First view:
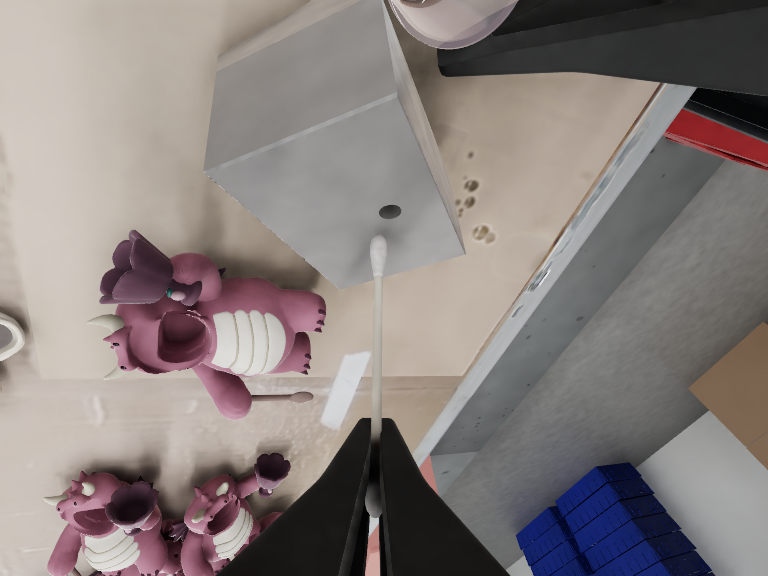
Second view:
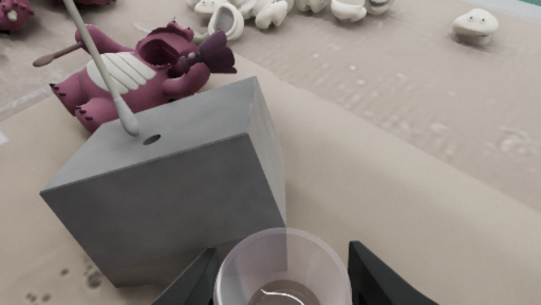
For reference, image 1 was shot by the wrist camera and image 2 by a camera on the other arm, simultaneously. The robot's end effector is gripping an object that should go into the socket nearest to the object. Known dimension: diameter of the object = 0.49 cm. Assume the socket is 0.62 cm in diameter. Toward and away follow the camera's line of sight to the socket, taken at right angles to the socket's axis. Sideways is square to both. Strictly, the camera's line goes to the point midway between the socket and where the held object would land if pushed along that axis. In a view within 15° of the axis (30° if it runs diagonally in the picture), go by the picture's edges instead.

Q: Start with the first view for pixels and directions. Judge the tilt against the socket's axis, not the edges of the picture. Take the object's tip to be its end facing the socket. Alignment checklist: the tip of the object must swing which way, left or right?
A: left

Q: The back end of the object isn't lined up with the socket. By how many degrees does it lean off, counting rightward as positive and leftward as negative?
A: -6.2°

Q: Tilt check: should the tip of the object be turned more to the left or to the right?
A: left

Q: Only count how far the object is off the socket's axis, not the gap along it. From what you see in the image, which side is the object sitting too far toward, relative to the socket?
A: The left

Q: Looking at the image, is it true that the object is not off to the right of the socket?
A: Yes

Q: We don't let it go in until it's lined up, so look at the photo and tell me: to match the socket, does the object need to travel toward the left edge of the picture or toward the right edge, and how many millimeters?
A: Toward the right edge, 4 mm

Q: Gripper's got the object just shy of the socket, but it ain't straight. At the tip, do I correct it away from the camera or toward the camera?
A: Away

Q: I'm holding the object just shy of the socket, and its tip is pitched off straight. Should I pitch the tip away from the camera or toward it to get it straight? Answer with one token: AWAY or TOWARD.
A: AWAY

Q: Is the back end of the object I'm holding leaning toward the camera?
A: No.

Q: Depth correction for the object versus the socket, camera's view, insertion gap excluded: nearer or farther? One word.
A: nearer

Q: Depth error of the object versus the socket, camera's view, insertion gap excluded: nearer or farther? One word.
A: farther

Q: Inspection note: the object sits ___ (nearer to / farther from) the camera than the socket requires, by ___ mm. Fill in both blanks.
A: Farther from, 10 mm
